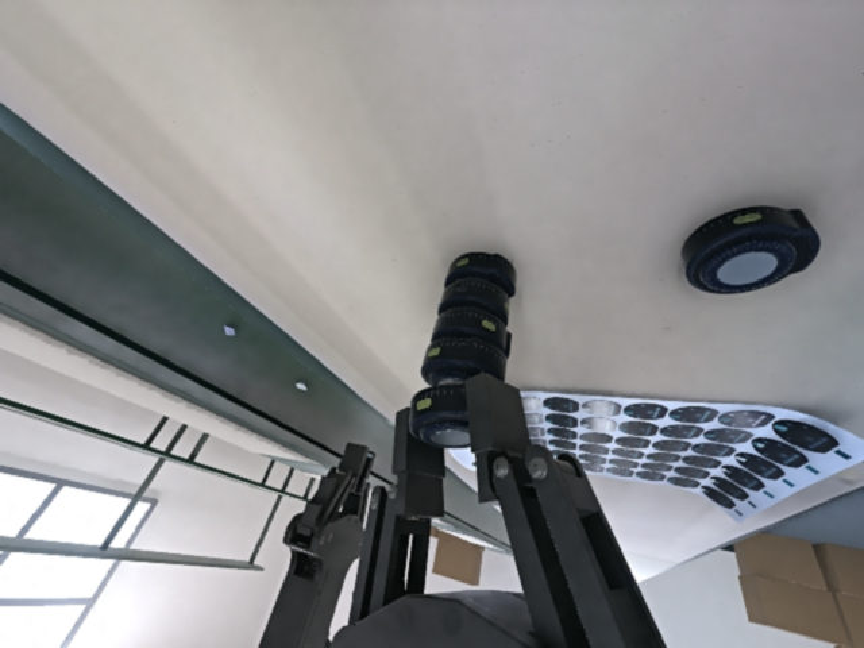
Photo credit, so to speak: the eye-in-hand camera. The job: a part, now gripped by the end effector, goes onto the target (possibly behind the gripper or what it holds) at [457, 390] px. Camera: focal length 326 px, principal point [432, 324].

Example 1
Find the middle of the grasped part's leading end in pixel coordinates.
[455, 402]
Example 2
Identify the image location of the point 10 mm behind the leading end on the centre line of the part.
[455, 431]
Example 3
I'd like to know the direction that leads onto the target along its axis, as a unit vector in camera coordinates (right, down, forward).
[0.23, -0.80, 0.55]
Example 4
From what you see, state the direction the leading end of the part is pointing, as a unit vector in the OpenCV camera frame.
[0.03, -0.78, 0.62]
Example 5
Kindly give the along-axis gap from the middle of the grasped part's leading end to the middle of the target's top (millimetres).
5.1 mm
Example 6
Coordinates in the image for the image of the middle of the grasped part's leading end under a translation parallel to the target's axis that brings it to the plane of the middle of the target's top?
[458, 389]
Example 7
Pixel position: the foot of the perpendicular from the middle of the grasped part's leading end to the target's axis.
[454, 404]
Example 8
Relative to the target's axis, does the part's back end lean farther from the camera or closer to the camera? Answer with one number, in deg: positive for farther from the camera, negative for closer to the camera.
-4
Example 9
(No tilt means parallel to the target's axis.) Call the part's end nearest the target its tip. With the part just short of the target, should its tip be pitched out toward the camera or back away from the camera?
Out toward the camera
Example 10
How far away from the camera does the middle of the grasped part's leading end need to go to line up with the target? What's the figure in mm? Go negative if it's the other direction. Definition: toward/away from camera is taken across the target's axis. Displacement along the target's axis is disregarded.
1.6
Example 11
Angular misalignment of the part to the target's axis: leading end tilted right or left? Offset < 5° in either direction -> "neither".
Left
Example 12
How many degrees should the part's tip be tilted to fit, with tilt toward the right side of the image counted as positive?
11°
